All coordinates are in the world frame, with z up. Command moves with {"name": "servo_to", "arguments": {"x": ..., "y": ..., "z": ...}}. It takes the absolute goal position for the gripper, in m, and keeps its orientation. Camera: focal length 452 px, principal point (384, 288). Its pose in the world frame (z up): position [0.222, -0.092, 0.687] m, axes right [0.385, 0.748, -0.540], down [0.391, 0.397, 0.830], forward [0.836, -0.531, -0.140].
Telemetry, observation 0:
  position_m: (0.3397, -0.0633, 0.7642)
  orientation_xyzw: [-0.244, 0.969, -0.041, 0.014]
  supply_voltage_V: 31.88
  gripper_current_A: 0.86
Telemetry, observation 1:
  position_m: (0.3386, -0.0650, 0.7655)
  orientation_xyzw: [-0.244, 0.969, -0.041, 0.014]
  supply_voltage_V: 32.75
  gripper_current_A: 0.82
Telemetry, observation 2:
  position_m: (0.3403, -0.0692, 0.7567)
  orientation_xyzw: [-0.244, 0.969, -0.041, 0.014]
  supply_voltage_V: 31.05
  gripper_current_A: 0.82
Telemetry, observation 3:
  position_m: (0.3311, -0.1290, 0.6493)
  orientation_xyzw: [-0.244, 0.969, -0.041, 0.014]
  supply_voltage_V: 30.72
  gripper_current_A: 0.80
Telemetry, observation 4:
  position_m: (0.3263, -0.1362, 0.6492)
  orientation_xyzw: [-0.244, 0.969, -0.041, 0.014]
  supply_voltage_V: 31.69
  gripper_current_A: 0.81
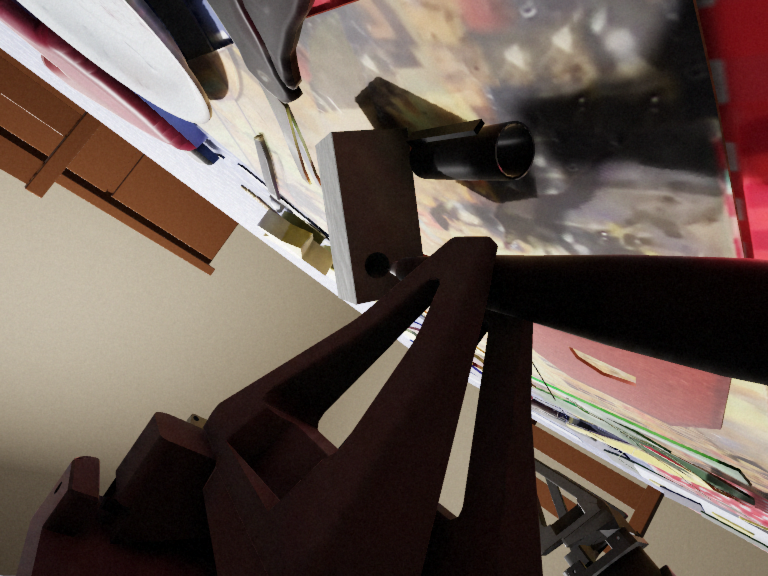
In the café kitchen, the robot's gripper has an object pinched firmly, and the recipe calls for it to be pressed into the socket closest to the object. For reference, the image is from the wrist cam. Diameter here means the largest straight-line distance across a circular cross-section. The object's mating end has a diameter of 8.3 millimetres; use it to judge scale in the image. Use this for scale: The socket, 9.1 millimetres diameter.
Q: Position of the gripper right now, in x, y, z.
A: (0.3263, -0.1362, 0.6492)
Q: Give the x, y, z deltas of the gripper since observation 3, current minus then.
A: (-0.0048, -0.0072, -0.0001)
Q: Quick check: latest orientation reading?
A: [-0.244, 0.969, -0.041, 0.014]
